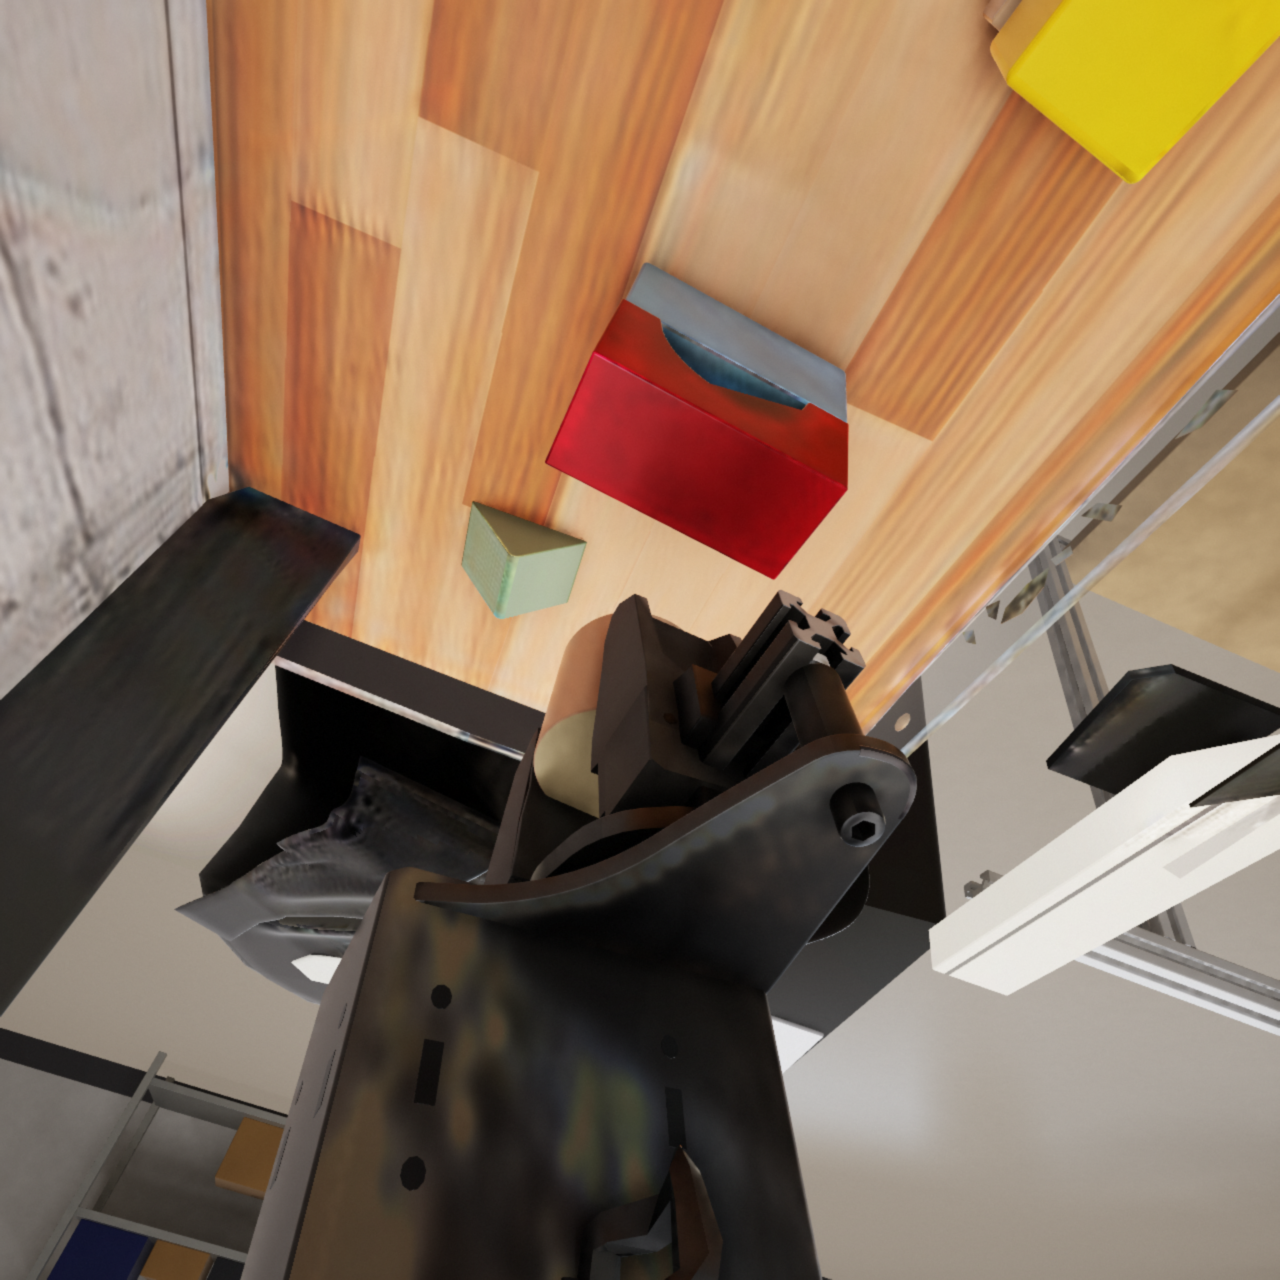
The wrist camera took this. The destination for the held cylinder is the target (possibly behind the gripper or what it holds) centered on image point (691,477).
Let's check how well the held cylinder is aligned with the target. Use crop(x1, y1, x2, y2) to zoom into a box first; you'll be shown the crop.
crop(430, 250, 1010, 830)
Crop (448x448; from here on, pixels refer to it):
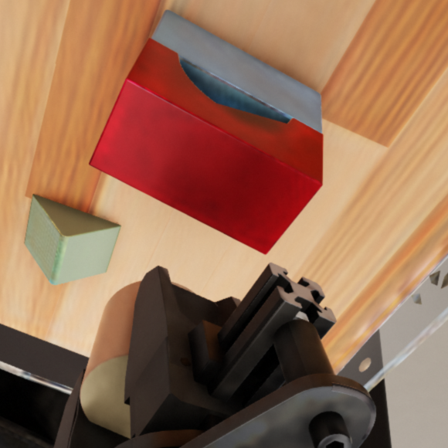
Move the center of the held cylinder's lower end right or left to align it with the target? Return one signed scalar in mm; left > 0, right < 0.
-1.5
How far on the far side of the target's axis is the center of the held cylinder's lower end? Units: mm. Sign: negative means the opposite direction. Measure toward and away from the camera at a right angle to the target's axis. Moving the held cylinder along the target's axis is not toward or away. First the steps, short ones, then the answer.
Leading end at (157, 325), target at (202, 175)
Gap along the axis ≈ 38.4 mm
Pushed straight on, it lands at (181, 236)
Its miss has a component of 63.8 px away from the camera
Scale that way ≈ 2.82 px/mm
Offset = 63.8 / 2.82 = 22.6 mm
=> 22.6
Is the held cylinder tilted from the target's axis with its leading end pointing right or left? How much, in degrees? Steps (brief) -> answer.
Leading end at (157, 325)
10 mm back along its center line: (153, 349)
If it were straight, that would be at (150, 353)
The difference has a component of 2.2 px right
At about 4.03 px/mm, that's 2.2 / 4.03 = 0.5 mm
Its tail end leans asin(0.5 / 10) = 3° that way, so its leading end points left
=> Left, 3 degrees
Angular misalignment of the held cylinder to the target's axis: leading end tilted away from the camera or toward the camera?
Away
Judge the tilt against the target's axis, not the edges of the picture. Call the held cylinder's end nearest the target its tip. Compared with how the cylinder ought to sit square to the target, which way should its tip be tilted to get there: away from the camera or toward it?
Toward it
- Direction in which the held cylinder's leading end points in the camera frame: [0.10, -0.58, 0.81]
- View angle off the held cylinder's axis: 38 degrees
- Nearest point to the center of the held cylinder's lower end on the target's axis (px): (180, 263)
